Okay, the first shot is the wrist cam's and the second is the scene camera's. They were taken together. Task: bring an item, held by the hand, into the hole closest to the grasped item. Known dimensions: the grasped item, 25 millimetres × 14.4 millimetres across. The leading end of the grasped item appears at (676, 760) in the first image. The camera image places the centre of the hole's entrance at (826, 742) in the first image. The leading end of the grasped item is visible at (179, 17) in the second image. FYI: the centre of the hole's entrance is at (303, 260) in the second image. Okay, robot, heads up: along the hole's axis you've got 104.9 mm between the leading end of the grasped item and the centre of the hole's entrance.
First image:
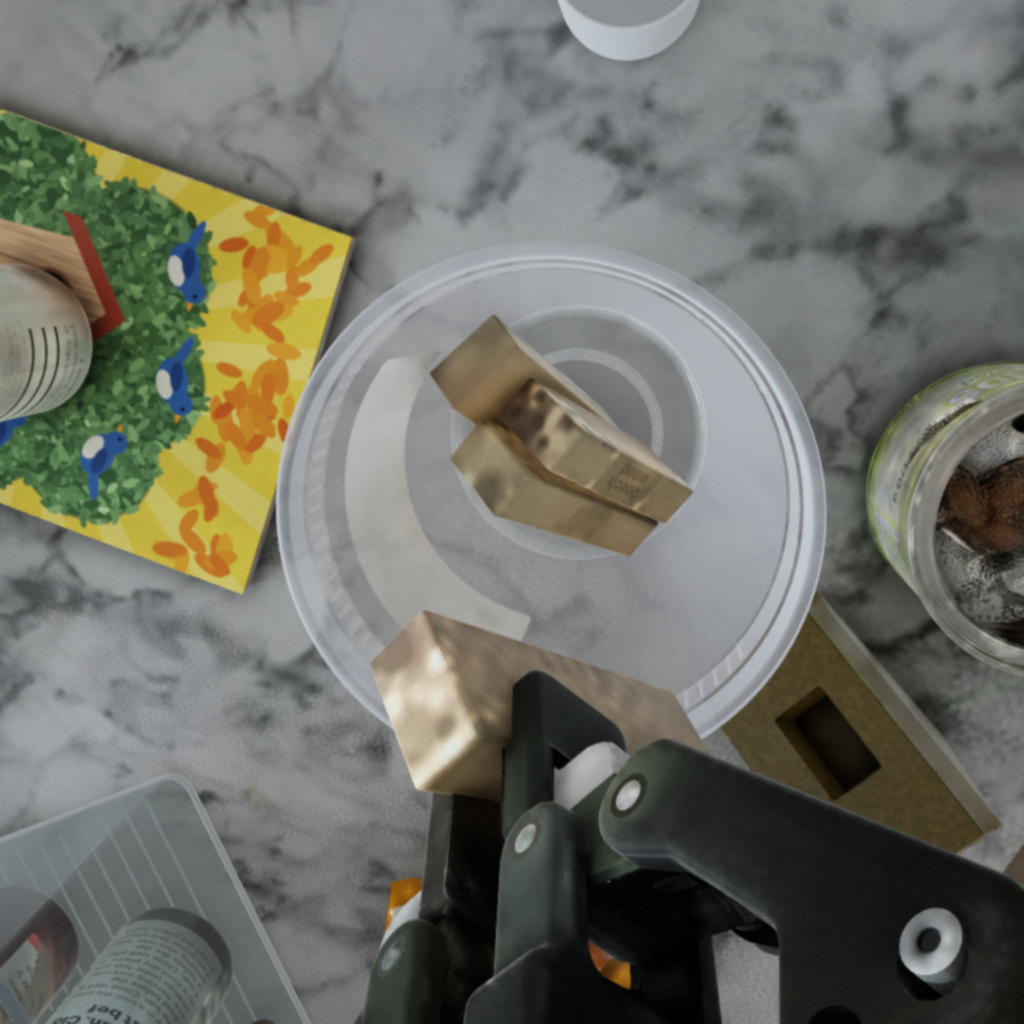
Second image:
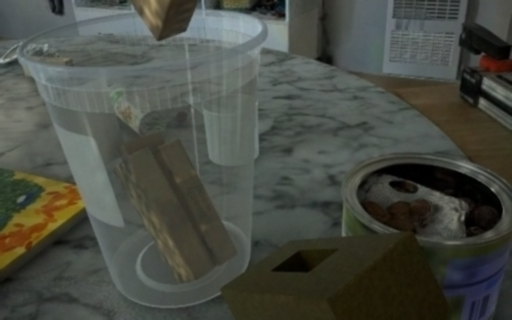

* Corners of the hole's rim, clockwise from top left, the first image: (773, 720), (819, 684), (882, 766), (833, 802)
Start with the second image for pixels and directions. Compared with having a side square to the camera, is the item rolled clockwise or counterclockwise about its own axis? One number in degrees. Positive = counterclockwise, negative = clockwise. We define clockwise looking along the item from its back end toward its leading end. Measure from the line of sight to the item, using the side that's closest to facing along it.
+33
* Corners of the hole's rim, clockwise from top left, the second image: (269, 271), (299, 250), (340, 248), (308, 272)
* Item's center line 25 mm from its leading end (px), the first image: (604, 742)
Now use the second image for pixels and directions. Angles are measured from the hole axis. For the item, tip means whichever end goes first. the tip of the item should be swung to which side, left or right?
left
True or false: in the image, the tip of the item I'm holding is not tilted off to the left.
True
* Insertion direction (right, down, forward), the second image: [0.45, 0.89, 0.05]
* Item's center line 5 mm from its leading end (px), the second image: (172, 7)
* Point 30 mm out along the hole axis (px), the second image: (269, 192)
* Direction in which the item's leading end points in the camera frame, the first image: [0.65, 0.30, 0.70]
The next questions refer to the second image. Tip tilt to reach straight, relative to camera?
10° away from the camera.
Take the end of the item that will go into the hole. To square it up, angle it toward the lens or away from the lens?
Away from the lens
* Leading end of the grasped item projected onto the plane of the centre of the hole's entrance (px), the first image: (826, 751)
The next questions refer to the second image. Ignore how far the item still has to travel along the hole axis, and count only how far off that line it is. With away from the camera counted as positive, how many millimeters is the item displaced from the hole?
-2 mm
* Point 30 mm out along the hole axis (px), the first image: (793, 743)
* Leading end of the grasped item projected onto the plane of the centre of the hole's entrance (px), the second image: (303, 262)
